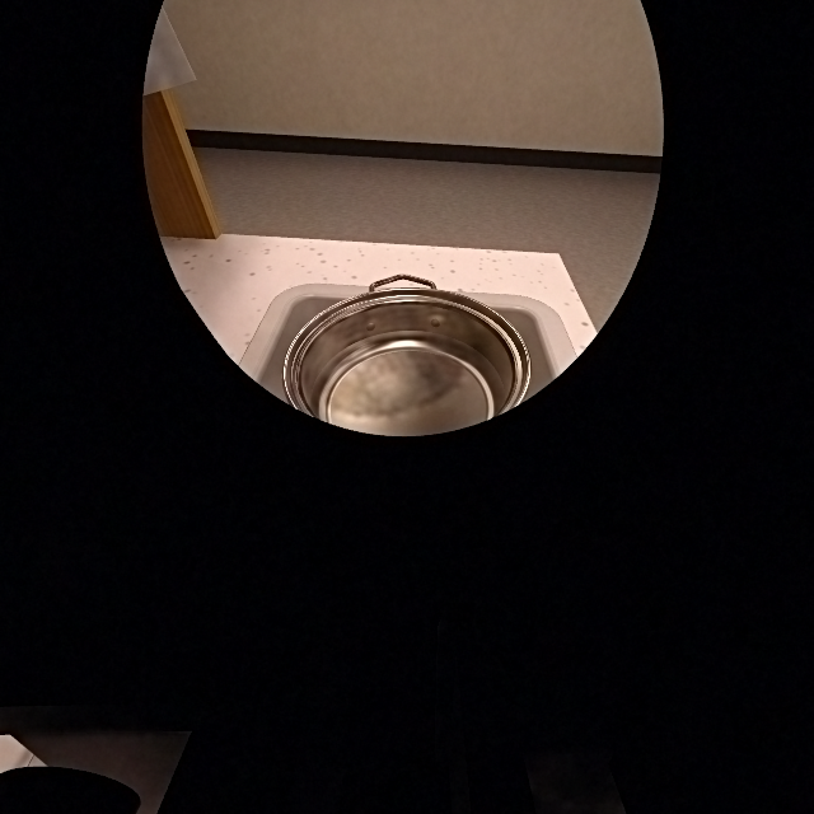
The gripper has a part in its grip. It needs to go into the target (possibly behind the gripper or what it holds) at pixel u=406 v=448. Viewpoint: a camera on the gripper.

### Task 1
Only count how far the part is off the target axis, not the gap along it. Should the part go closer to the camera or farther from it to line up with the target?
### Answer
Closer
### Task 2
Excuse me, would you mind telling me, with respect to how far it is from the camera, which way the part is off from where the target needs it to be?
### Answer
Too far from the camera
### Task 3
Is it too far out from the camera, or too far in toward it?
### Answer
Too far out from the camera, 24 mm.
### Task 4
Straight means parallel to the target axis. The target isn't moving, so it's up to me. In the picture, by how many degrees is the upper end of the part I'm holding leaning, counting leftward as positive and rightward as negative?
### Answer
3°
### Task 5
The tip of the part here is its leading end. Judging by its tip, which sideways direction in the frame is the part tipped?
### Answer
Right
